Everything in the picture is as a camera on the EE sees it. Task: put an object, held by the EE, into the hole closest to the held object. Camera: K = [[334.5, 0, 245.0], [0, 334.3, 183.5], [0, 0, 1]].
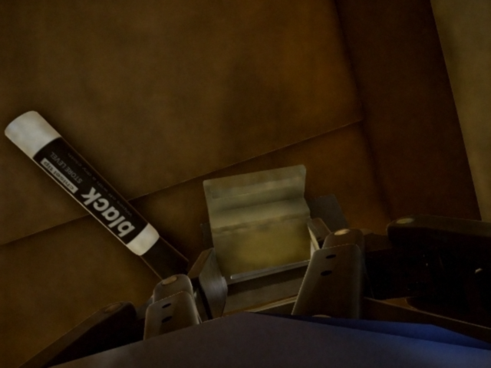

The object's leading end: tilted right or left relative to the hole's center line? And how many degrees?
0°

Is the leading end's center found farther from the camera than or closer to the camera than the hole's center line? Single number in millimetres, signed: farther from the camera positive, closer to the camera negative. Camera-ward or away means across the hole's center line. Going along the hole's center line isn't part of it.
-5.6

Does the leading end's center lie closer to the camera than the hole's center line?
Yes

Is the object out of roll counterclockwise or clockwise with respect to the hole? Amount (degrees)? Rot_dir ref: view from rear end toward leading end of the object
Clockwise, 2°

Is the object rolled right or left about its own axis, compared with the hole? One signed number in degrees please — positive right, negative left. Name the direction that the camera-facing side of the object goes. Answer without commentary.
-2

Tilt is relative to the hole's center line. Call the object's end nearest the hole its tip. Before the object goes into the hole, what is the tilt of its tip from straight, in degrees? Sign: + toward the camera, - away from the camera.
+13°

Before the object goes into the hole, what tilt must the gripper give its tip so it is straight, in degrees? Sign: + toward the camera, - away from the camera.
-13°

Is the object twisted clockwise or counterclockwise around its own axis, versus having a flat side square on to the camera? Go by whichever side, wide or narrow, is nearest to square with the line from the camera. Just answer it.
Counterclockwise
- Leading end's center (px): [261, 252]
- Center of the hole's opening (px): [269, 249]
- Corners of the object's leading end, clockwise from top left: [214, 244], [298, 229], [311, 260], [219, 278]
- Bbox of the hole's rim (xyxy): [223, 222, 318, 279]
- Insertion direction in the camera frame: [0.05, 0.58, 0.82]
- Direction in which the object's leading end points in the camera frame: [0.05, 0.75, 0.66]
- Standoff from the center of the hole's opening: 9.3 mm
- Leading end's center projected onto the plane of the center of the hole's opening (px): [261, 260]
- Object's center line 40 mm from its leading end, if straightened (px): [259, 209]
